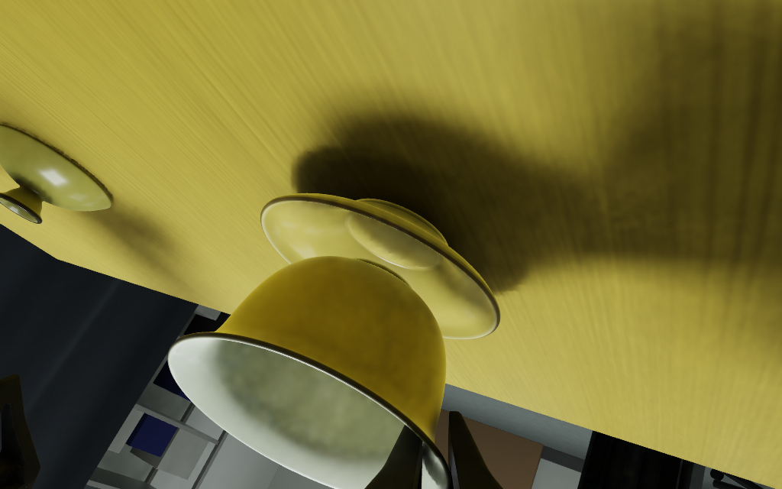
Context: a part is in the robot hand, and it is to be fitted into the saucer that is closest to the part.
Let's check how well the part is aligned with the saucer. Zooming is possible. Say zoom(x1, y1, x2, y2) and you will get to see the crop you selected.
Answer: zoom(140, 39, 590, 489)
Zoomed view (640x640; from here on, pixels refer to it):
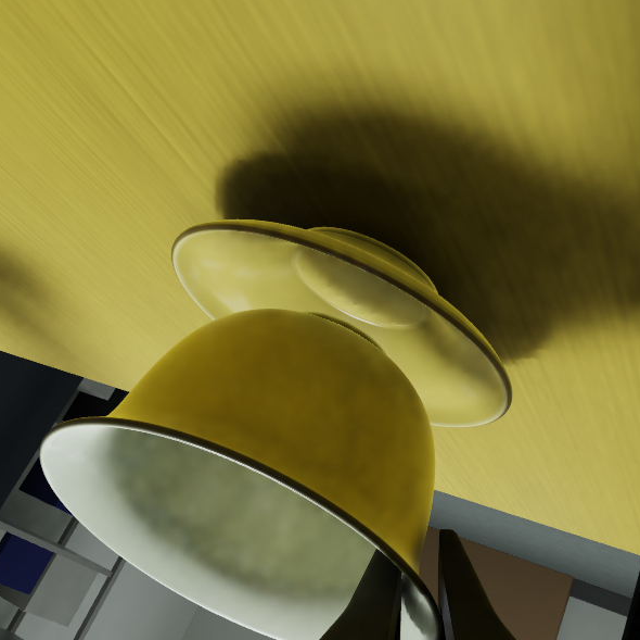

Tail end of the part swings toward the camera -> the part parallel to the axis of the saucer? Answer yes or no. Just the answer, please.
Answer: No

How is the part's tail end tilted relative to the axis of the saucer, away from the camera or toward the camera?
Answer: Toward

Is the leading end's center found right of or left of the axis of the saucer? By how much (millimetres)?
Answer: Right, 1 mm

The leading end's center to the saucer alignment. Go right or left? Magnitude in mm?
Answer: Left, 1 mm

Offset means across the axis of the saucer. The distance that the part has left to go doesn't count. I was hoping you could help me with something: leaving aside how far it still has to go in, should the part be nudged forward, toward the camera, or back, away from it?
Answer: back

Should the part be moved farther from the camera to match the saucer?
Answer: Yes
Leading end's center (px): (331, 356)
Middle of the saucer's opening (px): (334, 340)
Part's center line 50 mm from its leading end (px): (246, 532)
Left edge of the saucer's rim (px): (176, 263)
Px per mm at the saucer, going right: 3.8
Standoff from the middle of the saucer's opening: 6 mm
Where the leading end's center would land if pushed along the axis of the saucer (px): (341, 337)
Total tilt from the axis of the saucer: 15°
